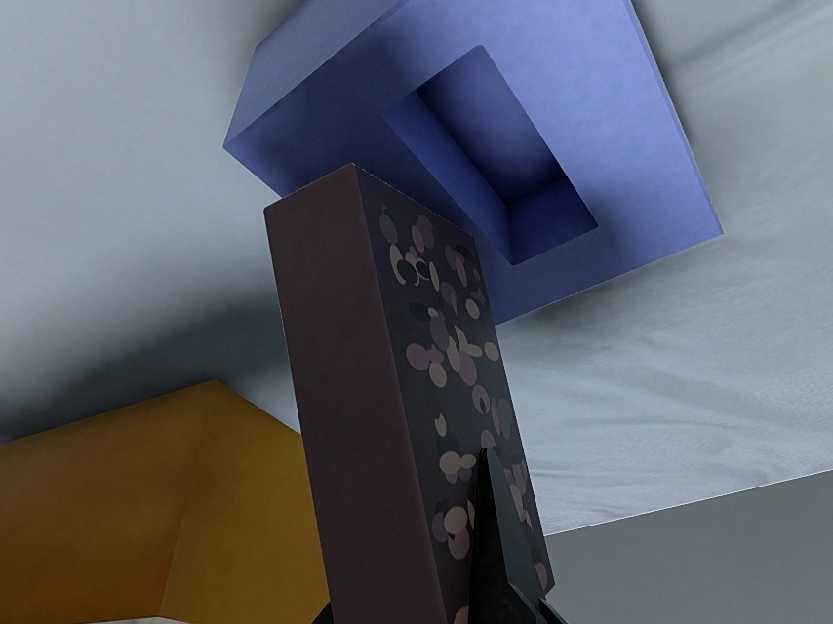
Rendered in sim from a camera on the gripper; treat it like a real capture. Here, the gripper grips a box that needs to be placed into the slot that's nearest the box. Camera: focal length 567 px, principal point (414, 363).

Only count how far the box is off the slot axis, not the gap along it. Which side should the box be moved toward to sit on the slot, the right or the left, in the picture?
right

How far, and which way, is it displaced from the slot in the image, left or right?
27.2 mm left

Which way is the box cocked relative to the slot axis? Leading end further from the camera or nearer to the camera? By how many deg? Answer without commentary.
Nearer, 24.6 deg

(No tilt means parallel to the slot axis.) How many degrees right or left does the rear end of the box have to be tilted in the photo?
11.7° left.

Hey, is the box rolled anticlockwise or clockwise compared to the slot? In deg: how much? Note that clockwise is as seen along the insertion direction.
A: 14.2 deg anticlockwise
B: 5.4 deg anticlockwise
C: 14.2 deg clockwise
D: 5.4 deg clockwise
D

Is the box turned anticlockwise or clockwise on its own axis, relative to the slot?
Clockwise

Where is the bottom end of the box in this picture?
(382, 223)

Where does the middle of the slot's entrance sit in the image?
(499, 175)

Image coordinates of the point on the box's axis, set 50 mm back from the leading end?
(428, 440)

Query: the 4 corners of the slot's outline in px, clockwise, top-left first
(379, 114), (480, 42), (599, 226), (512, 266)

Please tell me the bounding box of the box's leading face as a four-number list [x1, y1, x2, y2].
[260, 159, 474, 263]

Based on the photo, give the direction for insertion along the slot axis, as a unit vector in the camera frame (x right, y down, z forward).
[0.02, -0.84, 0.55]

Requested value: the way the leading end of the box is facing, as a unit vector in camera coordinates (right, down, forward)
[-0.20, -0.97, 0.16]

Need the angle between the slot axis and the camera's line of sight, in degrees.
38.8 deg

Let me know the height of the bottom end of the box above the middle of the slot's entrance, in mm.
14.9 mm

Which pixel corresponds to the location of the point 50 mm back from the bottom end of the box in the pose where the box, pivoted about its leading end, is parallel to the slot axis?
(368, 418)

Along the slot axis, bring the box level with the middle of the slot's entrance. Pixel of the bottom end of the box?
(386, 180)

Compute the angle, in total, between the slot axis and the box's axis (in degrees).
27.1 deg
